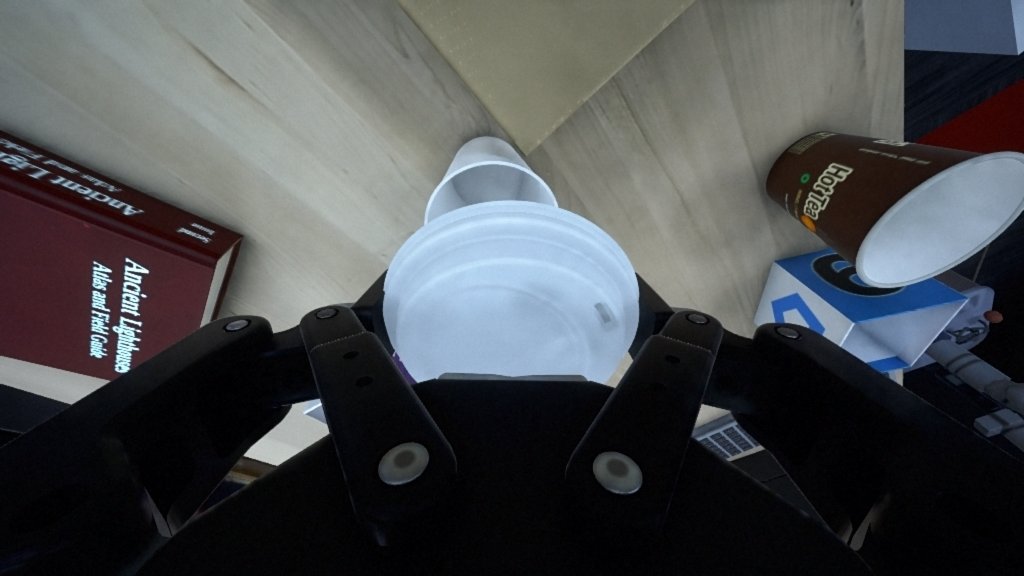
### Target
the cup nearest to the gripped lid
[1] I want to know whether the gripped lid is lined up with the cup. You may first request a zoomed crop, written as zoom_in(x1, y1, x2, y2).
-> zoom_in(260, 0, 790, 530)
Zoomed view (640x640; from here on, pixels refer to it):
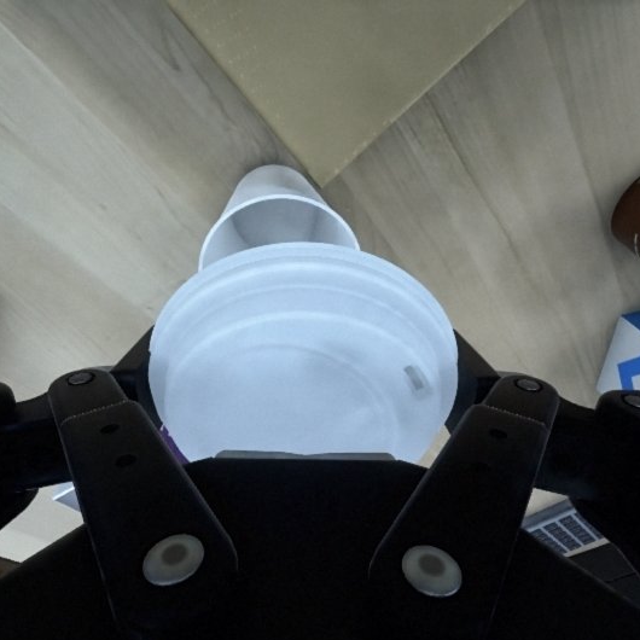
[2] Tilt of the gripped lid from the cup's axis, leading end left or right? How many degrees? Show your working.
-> Leading end at (303, 385)
10 mm back along its center line: (302, 411)
If it were straight, that would be at (306, 412)
The difference has a component of 3.9 px left
At about 3.9 px/mm, that's 3.9 / 3.9 = 1.0 mm
Its rear end leans asin(1.0 / 10) = 6° that way, so its leading end points right
=> 6 deg right
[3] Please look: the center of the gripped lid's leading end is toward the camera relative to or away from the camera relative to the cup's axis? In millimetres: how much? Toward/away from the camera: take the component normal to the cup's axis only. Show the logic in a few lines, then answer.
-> Leading end at (303, 385), cup at (282, 277)
Gap along the axis ≈ 88.3 mm
Pushed straight on, it lands at (285, 250)
Its miss has a component of 26.5 px toward the camera
Scale that way ≈ 2.0 px/mm
Offset = 26.5 / 2.0 = 13.2 mm
=> 13.2 mm toward
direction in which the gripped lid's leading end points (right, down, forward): [0.01, -0.61, 0.79]
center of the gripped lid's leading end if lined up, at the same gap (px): (296, 418)
